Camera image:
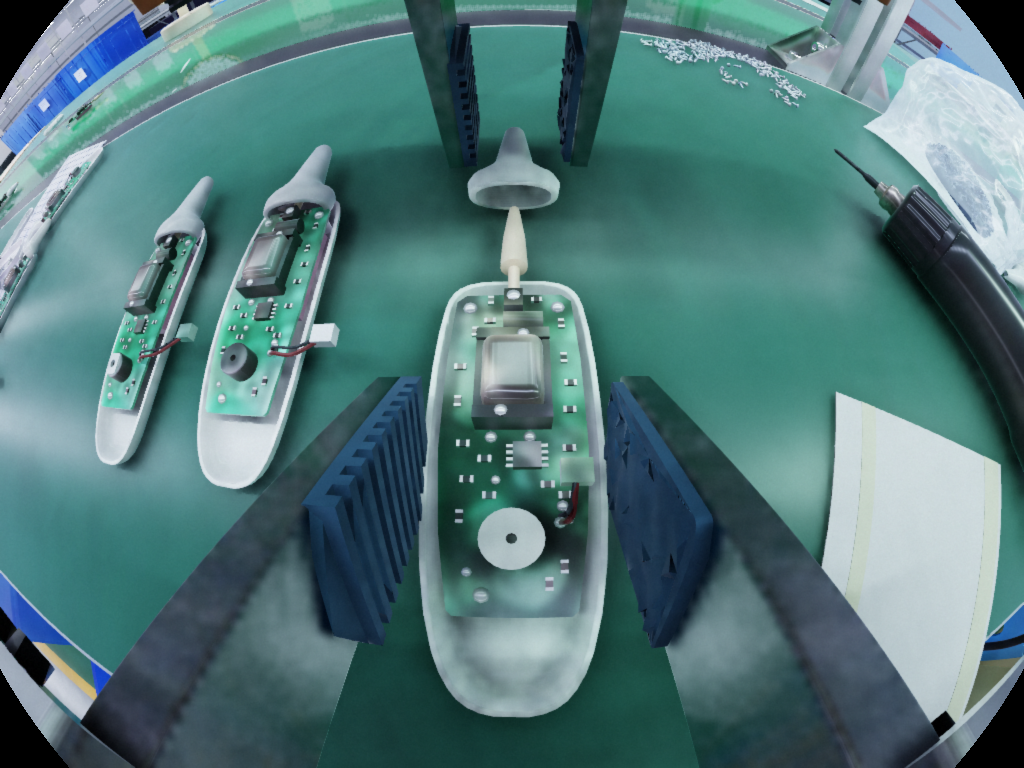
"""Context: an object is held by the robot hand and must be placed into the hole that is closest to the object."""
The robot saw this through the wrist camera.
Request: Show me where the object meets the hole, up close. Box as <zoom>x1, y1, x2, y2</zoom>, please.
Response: <zoom>430, 170, 570, 310</zoom>
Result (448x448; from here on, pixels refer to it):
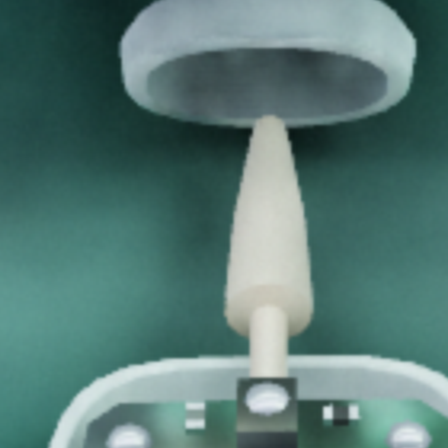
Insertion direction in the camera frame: [0.01, -0.94, 0.35]
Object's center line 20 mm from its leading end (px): [268, 274]
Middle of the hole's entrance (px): [266, 83]
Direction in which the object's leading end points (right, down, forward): [0.01, -0.88, 0.48]
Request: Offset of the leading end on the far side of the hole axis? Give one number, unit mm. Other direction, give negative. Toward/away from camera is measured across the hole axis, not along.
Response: +2.3
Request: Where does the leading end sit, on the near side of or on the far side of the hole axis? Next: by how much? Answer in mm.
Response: 2.3 mm to the far side
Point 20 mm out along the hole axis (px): [263, 248]
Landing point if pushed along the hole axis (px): [270, 101]
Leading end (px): [269, 127]
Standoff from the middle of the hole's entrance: 3.5 mm
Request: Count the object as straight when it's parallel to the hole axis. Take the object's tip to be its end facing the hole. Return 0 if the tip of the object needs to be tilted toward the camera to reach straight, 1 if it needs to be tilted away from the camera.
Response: 0
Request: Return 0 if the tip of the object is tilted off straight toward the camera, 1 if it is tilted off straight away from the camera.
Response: 1
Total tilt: 8 degrees
